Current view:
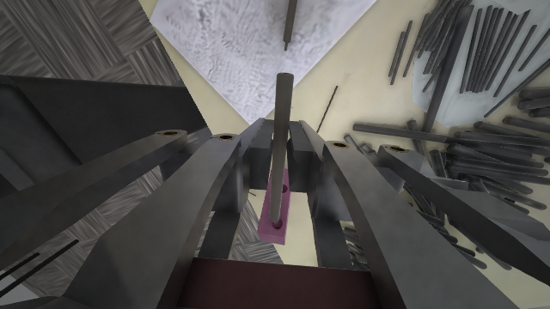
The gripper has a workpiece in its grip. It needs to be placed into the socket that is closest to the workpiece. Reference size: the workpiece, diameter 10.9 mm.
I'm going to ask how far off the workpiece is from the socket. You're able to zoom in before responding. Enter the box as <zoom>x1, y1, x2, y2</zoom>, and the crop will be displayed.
<zoom>230, 160, 330, 260</zoom>
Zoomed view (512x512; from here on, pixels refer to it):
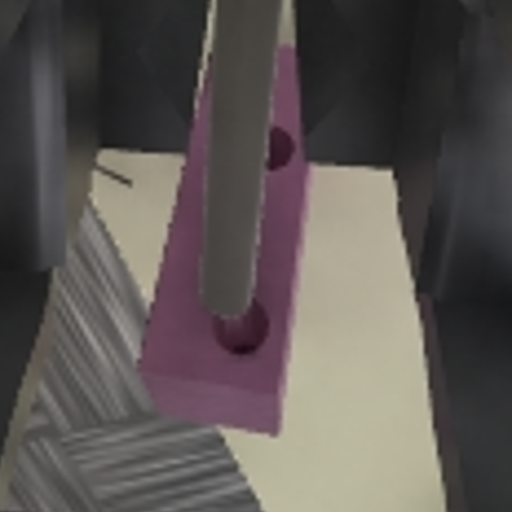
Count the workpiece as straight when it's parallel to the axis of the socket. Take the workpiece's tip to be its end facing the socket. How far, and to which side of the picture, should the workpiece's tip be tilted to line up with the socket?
9° to the right
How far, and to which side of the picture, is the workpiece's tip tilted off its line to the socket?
9° to the left
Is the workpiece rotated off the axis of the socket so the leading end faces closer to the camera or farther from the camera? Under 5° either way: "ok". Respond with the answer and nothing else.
closer
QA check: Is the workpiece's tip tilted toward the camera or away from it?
The tip is tilted 19° toward the camera.
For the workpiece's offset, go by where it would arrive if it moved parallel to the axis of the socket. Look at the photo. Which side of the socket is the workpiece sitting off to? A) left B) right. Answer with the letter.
A
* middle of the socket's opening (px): (240, 324)
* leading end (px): (225, 298)
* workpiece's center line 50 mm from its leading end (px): (239, 114)
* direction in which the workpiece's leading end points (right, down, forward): [-0.05, 0.85, 0.52]
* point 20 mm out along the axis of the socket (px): (236, 295)
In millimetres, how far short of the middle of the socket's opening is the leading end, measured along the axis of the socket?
Unclear from this far: probably 5 to 26 mm. A closer look would settle it.
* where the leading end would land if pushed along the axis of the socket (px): (229, 320)
